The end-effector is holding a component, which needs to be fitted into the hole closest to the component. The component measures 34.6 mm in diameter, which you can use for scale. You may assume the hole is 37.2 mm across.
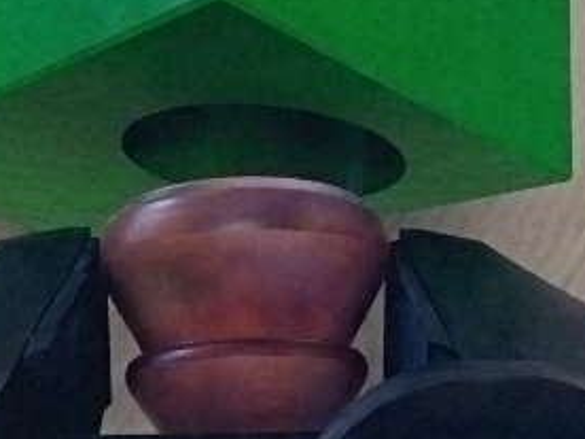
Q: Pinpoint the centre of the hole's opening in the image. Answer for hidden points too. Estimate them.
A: x=263, y=159
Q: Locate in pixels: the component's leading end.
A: x=244, y=213
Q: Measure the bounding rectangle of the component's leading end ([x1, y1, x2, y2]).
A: [120, 175, 366, 244]
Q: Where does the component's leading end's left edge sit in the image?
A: x=120, y=215
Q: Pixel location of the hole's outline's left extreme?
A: x=121, y=146
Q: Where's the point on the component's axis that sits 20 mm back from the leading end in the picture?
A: x=247, y=381
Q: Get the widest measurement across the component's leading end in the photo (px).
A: 247 px
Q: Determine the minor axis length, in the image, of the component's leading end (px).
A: 68 px
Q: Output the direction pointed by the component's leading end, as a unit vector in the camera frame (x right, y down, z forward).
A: [-0.04, -0.94, 0.33]
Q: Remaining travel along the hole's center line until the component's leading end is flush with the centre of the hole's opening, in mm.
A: 10 mm
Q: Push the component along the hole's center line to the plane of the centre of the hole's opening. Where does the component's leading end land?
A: x=252, y=138
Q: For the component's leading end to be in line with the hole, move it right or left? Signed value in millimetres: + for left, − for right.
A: -2
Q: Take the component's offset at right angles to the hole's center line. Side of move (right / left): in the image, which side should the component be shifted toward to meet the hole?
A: Right
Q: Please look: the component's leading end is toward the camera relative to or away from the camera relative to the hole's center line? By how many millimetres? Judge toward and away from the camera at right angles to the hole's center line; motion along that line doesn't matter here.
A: toward, 7 mm
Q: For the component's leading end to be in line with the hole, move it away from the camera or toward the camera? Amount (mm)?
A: away, 7 mm
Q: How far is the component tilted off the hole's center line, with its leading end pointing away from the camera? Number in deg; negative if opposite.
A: 0
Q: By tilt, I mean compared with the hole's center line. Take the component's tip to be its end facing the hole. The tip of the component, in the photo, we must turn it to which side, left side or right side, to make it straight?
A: right
